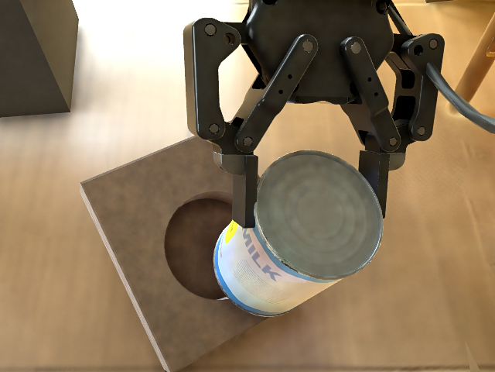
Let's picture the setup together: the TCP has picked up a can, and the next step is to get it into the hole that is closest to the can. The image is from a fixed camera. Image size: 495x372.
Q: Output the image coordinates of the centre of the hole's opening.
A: [218, 244]
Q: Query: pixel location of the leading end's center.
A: [264, 263]
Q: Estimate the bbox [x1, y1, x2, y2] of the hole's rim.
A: [164, 191, 269, 299]
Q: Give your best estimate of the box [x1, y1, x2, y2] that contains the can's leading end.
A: [213, 214, 313, 316]
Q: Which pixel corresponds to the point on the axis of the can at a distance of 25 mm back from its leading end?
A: [275, 253]
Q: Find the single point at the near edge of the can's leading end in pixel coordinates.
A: [216, 279]
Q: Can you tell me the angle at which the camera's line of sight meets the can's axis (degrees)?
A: 24
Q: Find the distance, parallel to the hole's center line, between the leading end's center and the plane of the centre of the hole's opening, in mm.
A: Unclear at this size: roughly 2 to 40 mm. A closer look would help.
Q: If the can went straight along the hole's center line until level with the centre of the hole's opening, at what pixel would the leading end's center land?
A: [260, 264]
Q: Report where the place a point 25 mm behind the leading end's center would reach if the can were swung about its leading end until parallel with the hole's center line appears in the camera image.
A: [277, 260]
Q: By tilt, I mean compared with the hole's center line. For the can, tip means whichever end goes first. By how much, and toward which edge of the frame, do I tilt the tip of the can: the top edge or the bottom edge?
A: 12° toward the top edge
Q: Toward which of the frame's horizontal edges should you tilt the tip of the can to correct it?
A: Toward the top edge
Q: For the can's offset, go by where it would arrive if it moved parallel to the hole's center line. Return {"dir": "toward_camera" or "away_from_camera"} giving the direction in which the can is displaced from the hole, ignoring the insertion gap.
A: {"dir": "away_from_camera"}
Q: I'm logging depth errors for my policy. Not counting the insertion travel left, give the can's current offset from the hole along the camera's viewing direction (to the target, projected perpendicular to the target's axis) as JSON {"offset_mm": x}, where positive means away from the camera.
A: {"offset_mm": 25.9}
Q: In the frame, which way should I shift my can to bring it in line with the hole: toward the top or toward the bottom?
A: top
